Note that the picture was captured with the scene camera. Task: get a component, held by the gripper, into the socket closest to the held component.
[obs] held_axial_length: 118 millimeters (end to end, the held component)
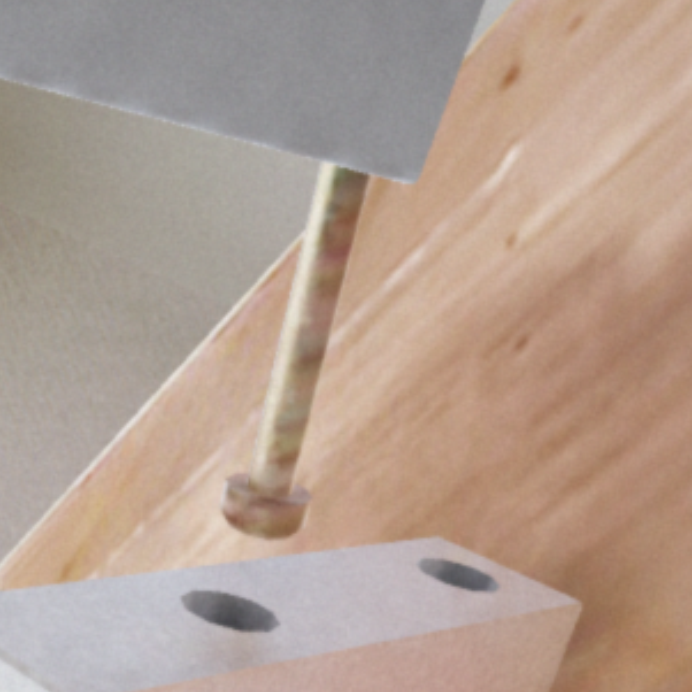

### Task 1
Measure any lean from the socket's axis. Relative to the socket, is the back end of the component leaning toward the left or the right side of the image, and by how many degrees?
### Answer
Toward the left side, 2 degrees
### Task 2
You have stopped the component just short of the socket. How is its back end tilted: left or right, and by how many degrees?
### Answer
Left, 2°
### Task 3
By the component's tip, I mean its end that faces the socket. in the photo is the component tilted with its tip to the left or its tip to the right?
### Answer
right
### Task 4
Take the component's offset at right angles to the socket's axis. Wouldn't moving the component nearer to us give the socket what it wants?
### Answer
Yes
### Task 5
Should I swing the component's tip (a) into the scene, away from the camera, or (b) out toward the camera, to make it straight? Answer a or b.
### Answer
b
